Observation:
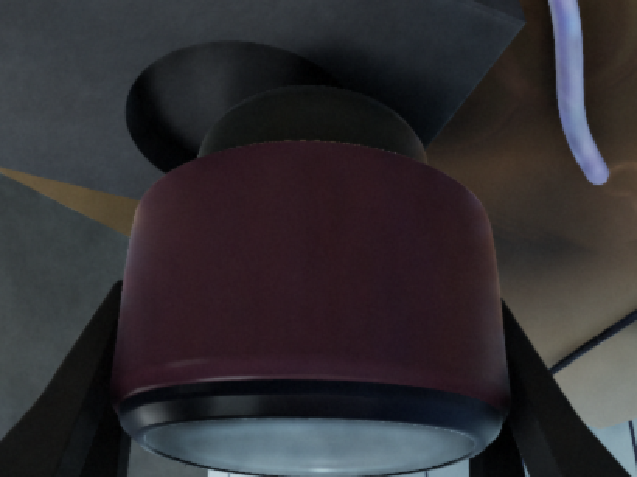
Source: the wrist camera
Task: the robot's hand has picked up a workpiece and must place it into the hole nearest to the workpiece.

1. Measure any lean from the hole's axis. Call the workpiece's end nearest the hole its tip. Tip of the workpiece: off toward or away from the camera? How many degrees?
Toward, 2°
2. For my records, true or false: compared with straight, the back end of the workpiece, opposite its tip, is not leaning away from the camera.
False
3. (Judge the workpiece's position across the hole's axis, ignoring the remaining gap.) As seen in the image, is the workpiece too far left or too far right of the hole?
Too far right
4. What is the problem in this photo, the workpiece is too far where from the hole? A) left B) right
B
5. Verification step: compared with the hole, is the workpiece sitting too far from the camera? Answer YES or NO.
YES
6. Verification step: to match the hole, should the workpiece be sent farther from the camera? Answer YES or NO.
NO
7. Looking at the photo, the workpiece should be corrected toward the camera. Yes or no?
Yes
